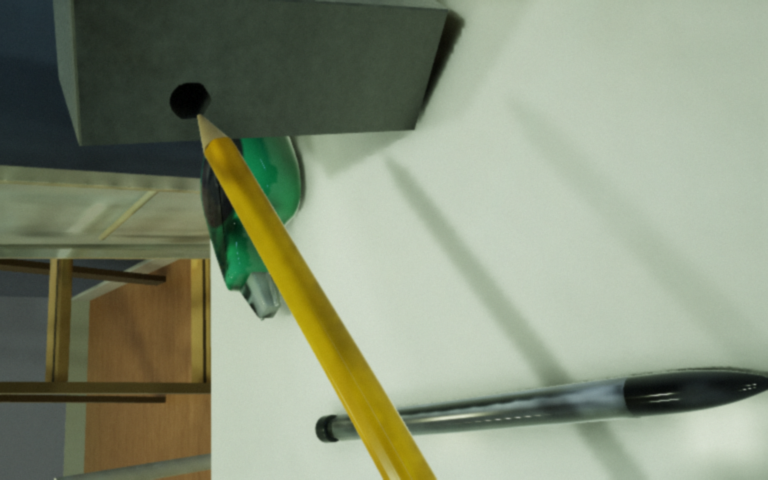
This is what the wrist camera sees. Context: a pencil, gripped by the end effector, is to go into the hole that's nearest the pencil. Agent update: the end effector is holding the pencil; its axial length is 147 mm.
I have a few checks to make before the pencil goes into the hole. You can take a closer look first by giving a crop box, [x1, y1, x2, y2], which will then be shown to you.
[110, 40, 310, 240]
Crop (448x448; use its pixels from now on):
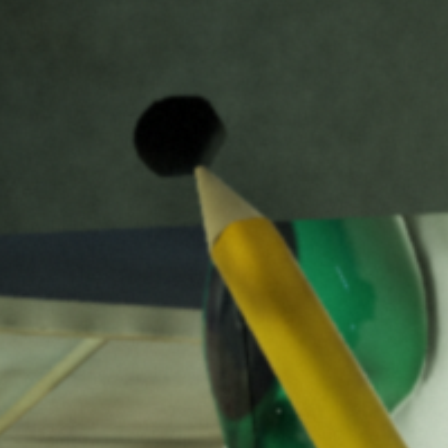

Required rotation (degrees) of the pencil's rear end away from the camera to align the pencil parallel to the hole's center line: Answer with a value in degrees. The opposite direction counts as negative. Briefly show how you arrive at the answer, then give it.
Leading end at x=199, y=168
30 mm back along its center line: x=305, y=349
If it were straight, that would be at x=291, y=328
The difference has a component of 25.9 px farther from the camera
At about 8.59 px/mm, that's 25.9 / 8.59 = 3.0 mm
Its rear end leans asin(3.0 / 30) = 6° that way, so its leading end points closer to the camera
So: -6

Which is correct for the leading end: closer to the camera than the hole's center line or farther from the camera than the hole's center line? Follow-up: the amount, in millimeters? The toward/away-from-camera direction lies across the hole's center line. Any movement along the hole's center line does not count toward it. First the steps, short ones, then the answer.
Leading end at x=199, y=168, hole at x=180, y=136
Gap along the axis ≈ 12.7 mm
Pushed straight in, it lands at x=167, y=112
Its miss has a component of 28.1 px closer to the camera
Scale that way ≈ 8.26 px/mm
Offset = 28.1 / 8.26 = 3.4 mm
So: 3.4 mm closer
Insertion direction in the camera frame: [-0.46, -0.61, 0.65]
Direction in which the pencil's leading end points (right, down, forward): [-0.49, -0.67, 0.57]
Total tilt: 6°
